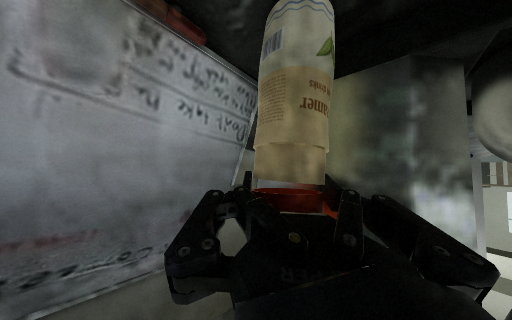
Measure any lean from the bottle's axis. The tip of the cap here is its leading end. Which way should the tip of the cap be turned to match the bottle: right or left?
Right
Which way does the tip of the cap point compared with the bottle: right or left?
Left
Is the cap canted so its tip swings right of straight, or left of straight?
Left
